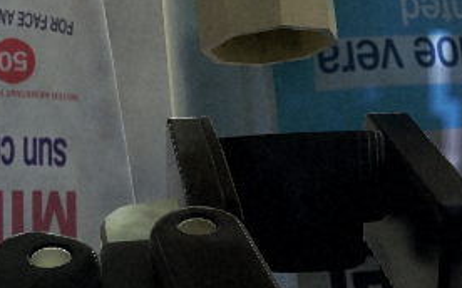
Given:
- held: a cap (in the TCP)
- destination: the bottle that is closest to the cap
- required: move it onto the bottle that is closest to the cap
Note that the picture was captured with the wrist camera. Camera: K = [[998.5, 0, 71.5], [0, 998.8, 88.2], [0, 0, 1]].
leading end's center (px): [293, 135]
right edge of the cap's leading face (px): [383, 131]
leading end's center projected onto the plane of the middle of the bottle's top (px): [283, 48]

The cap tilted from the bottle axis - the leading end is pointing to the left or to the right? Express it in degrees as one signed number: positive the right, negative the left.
3

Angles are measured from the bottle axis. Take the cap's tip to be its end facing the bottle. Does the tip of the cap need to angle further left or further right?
Further left

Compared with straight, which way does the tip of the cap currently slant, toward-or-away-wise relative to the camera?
Toward the camera

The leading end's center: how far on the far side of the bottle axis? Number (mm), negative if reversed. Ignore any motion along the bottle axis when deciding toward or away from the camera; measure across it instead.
1
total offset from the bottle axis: 3 mm
